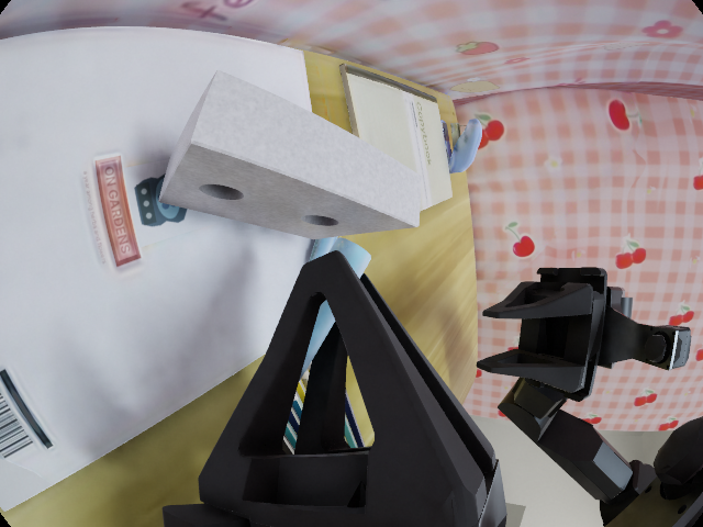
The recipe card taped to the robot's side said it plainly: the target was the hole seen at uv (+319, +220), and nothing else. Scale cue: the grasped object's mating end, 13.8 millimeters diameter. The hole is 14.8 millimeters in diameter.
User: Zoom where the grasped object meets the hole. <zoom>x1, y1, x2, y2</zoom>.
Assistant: <zoom>250, 150, 450, 350</zoom>
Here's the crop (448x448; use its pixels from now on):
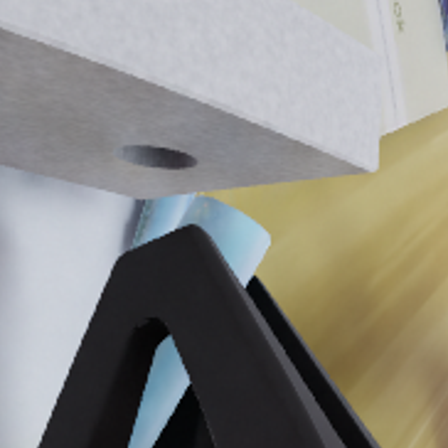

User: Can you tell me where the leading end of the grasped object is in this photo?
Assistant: [233, 218]

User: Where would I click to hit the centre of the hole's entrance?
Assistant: [155, 157]

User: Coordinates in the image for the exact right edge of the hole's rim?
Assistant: [198, 162]

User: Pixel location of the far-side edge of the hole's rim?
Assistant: [156, 168]

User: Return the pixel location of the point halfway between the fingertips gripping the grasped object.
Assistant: [190, 265]

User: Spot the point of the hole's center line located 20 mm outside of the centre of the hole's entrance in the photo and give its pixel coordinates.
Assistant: [140, 274]

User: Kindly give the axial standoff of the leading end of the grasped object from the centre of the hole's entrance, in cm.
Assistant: 1.03 cm

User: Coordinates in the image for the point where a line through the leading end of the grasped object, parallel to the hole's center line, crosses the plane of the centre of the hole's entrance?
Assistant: [240, 154]

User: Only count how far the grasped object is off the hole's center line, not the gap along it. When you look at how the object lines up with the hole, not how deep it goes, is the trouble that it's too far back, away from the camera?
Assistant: No

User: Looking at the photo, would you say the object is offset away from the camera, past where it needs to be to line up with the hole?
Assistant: No

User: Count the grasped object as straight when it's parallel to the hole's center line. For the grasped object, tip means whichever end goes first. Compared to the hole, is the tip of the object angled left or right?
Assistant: Right.
